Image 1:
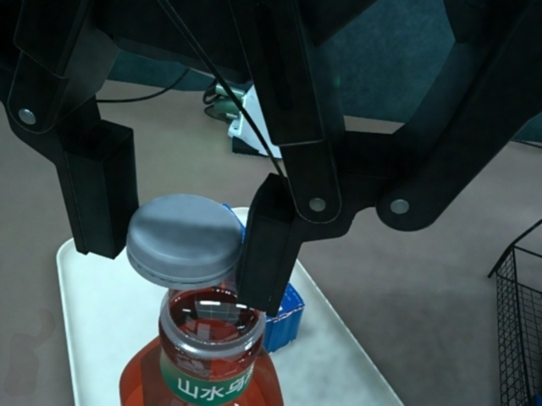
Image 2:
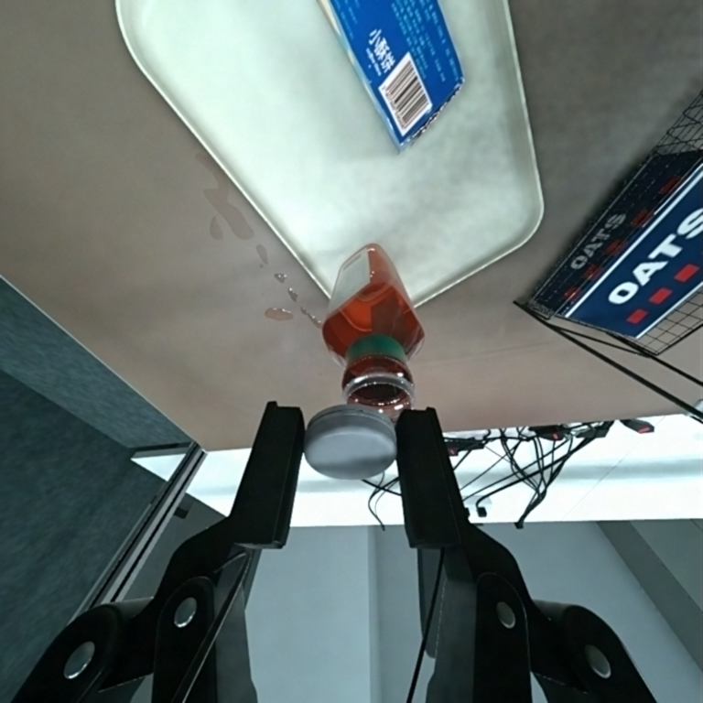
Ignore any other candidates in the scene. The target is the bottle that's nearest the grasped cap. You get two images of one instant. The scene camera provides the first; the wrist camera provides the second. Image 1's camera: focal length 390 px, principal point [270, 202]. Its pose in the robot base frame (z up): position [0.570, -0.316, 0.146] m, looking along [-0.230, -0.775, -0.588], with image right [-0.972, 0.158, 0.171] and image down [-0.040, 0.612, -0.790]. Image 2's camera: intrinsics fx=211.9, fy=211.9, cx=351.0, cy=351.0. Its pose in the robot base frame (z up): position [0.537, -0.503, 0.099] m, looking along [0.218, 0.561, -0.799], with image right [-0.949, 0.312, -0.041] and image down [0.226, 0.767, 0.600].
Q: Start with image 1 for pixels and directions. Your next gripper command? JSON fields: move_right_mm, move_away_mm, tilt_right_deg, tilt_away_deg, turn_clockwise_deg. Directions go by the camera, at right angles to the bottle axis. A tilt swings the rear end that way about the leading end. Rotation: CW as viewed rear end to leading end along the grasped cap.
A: {"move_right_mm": 13.0, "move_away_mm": -7.7, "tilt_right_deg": -3, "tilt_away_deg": -2, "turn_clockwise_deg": 0}
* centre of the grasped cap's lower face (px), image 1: [185, 248]
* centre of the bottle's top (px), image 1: [217, 284]
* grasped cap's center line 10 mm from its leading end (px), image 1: [187, 227]
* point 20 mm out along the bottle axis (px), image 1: [223, 245]
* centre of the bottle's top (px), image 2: [379, 422]
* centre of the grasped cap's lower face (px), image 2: [350, 433]
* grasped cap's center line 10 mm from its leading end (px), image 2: [350, 454]
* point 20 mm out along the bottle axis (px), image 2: [382, 463]
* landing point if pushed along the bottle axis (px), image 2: [351, 416]
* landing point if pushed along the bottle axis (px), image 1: [184, 267]
